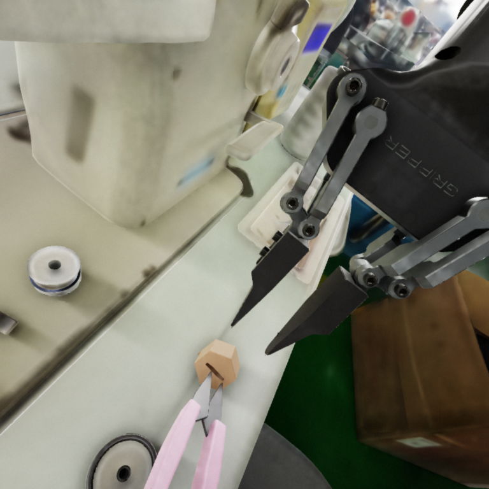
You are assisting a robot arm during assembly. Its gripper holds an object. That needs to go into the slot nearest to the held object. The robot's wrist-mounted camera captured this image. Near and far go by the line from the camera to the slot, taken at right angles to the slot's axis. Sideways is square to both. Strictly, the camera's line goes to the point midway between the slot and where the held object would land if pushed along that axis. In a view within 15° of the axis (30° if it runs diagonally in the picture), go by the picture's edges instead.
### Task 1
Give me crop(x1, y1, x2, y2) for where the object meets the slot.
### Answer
crop(140, 340, 270, 470)
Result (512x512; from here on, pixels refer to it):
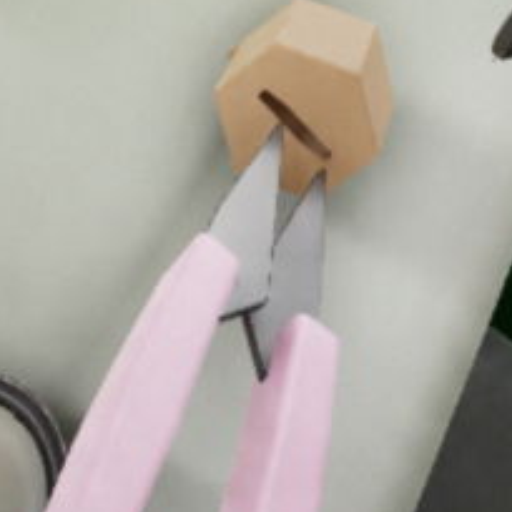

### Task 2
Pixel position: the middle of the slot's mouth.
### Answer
(294, 125)

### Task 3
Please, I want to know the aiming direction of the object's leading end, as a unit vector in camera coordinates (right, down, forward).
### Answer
[0.08, -0.09, 0.99]

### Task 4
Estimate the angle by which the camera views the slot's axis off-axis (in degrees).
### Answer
38 degrees

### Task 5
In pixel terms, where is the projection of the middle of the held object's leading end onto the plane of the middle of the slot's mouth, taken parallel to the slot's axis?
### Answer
(306, 134)

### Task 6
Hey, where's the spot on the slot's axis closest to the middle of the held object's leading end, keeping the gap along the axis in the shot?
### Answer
(289, 138)

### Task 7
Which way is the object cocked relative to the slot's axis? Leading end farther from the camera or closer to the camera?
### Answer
Farther

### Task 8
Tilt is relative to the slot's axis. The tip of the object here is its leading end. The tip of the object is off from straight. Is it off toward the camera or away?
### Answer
away

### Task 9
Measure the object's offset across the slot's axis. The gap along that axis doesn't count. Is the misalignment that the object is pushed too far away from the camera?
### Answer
Yes

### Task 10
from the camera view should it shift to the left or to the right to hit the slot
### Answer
to the left

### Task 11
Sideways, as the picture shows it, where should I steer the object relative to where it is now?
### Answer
Further left

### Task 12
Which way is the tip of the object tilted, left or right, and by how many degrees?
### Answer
Left, 2 degrees

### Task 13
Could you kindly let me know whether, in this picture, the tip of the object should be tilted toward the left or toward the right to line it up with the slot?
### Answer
The tip should be tilted toward the right.
